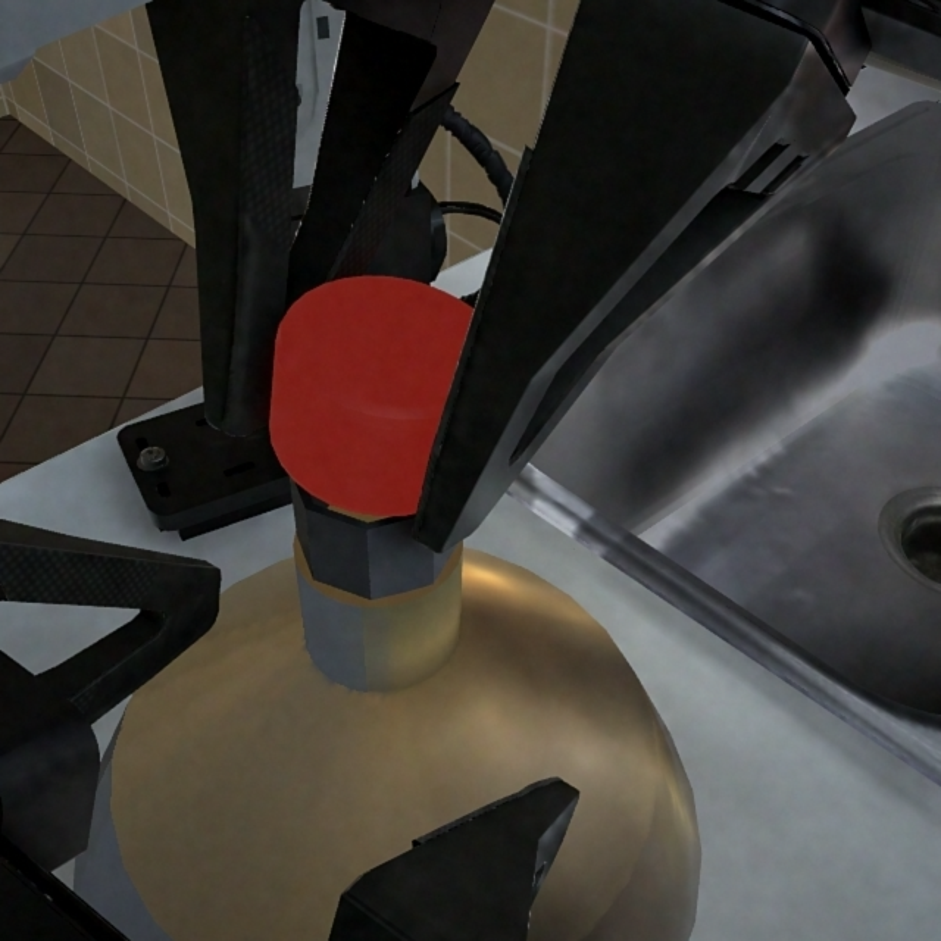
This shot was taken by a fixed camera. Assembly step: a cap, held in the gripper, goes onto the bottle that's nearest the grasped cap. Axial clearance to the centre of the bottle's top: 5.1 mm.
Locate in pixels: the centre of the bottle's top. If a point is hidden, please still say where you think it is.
(374, 466)
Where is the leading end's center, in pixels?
(376, 442)
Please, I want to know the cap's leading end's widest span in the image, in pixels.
209
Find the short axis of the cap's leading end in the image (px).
144
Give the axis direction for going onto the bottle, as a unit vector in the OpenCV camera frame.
[-0.02, 0.73, 0.69]
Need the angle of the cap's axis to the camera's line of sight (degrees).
46
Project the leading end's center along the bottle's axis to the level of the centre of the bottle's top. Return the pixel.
(377, 467)
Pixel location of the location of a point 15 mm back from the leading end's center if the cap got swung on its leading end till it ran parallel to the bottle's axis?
(372, 363)
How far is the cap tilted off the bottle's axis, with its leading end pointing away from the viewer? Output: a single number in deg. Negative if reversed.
3
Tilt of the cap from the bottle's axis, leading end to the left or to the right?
Left
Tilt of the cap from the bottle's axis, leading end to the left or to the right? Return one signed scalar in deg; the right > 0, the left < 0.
-9
